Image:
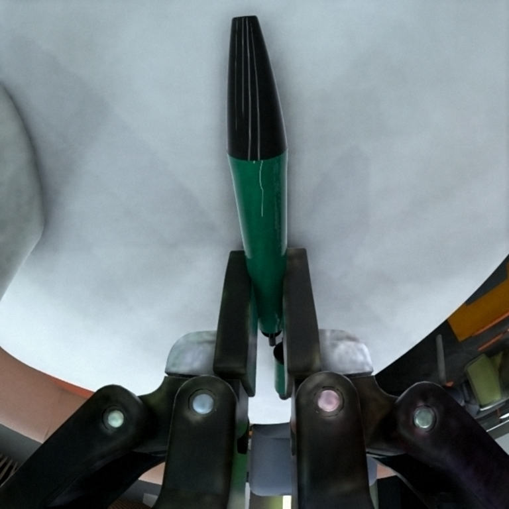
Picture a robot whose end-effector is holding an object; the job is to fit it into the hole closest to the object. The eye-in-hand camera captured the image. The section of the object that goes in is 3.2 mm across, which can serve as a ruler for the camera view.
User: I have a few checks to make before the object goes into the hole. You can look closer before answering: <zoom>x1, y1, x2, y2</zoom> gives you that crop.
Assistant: <zoom>220, 280, 320, 380</zoom>
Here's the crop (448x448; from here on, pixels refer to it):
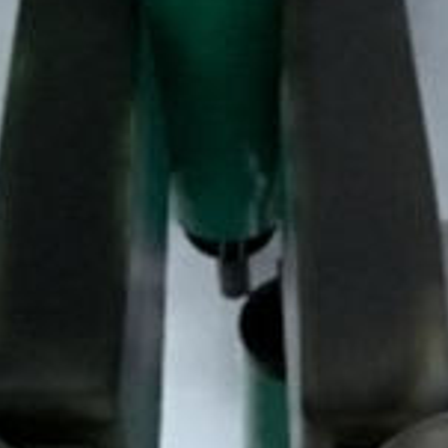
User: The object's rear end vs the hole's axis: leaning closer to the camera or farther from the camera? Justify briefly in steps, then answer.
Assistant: If it were straight, the object would be seen about 32° from end-on
It's seen about 22° from end-on
Its rear end leans 32 - 22 = 10° closer to the camera, so its leading end points farther from the camera
Final answer: Closer
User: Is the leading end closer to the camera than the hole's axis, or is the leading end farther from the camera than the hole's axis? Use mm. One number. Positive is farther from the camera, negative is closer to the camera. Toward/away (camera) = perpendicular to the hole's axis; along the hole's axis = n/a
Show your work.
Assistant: Leading end at (234, 285), hole at (296, 322)
Gap along the axis ≈ 2.6 mm
Pushed straight in, it lands at (235, 299)
Its miss has a component of 24.3 px farther from the camera
Scale that way ≈ 8.78 px/mm
Offset = 24.3 / 8.78 = 2.8 mm
Final answer: +2.8
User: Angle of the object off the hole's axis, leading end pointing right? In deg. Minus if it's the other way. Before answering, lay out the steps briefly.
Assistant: Leading end at (234, 285)
30 mm back along its center line: (224, 134)
If it were straight, that would be at (223, 79)
The difference has a component of 0.5 px right
At about 13.31 px/mm, that's 0.5 / 13.31 = 0.0 mm
Its rear end leans asin(0.0 / 30) = 0° that way
Final answer: 0
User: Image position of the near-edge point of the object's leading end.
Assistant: (234, 300)
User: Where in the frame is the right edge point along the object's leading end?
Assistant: (251, 285)
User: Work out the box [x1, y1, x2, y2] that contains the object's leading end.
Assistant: [217, 270, 251, 300]
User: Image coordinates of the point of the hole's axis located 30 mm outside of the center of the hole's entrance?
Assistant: (302, 126)
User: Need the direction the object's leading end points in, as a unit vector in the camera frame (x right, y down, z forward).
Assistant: [0.08, 0.66, 0.75]
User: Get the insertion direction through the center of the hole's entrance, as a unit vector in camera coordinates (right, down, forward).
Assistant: [0.08, 0.77, 0.63]
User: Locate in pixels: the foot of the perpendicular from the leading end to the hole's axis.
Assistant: (297, 308)
